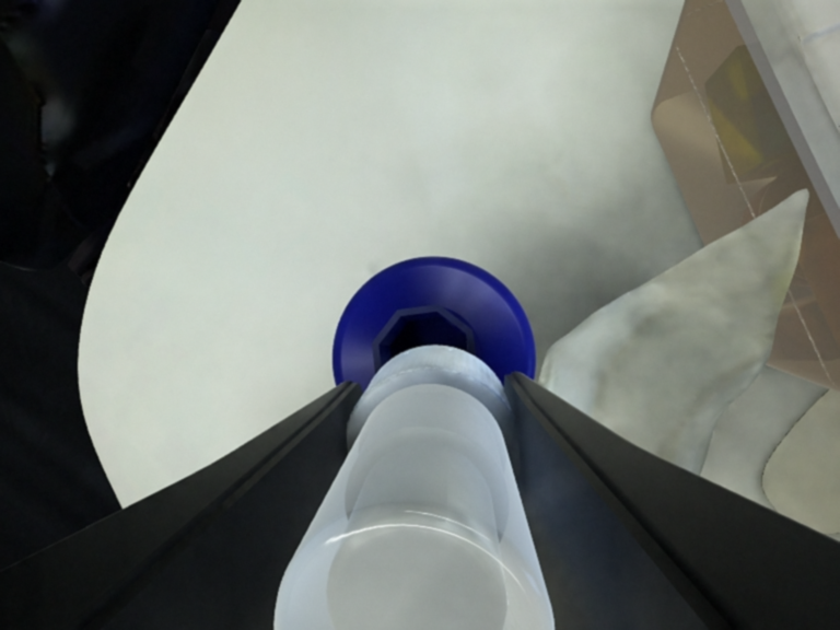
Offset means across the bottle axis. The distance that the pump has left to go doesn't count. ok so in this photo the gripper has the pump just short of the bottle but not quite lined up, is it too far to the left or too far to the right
too far to the right

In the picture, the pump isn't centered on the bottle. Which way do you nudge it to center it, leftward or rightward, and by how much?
Leftward, 2.6 mm

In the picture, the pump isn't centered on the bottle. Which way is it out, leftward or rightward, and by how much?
Rightward, 2.6 mm

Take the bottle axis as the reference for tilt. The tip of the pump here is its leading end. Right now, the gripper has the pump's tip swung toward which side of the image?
Left

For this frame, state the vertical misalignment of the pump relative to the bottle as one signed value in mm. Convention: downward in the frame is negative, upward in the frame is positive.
-11.2 mm

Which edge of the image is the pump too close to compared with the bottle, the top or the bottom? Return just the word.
bottom

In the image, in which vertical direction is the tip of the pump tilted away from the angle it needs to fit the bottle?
Up

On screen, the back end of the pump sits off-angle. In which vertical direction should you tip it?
Up

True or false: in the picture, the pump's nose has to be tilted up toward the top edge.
False
